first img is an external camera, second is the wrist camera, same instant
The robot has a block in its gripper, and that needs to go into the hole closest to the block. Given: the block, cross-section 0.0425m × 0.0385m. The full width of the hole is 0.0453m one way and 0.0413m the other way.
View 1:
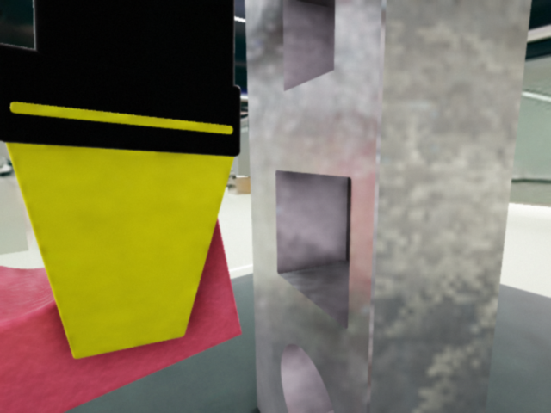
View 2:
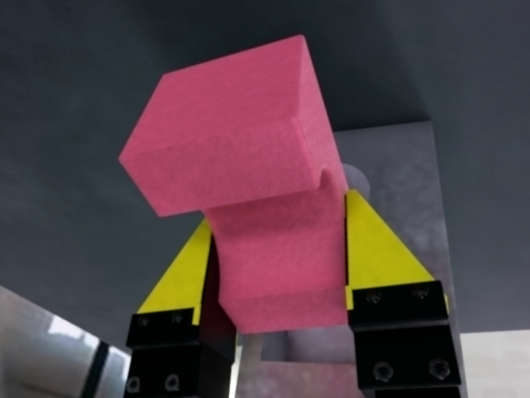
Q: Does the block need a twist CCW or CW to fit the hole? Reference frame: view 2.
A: It needs a 4.5° twist CW.
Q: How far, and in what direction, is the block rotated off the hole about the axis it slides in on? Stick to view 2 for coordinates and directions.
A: 4.5 degrees counterclockwise
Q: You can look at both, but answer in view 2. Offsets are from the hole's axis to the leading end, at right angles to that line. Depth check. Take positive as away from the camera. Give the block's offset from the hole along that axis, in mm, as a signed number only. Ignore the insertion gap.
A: -2.8
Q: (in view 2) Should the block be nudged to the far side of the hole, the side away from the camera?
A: Yes
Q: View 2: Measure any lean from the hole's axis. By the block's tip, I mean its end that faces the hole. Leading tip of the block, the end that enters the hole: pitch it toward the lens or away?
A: Away
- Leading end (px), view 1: (202, 241)
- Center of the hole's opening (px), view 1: (305, 236)
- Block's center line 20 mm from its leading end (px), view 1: (126, 262)
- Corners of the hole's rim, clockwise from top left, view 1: (275, 170), (351, 177), (347, 330), (277, 273)
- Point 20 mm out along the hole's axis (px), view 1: (247, 245)
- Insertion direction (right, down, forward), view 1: [0.91, -0.09, 0.41]
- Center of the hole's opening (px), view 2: (319, 312)
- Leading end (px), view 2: (303, 279)
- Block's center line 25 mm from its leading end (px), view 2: (281, 232)
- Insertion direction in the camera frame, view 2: [0.29, 0.61, 0.74]
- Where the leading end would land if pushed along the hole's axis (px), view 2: (321, 318)
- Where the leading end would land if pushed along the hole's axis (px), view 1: (304, 227)
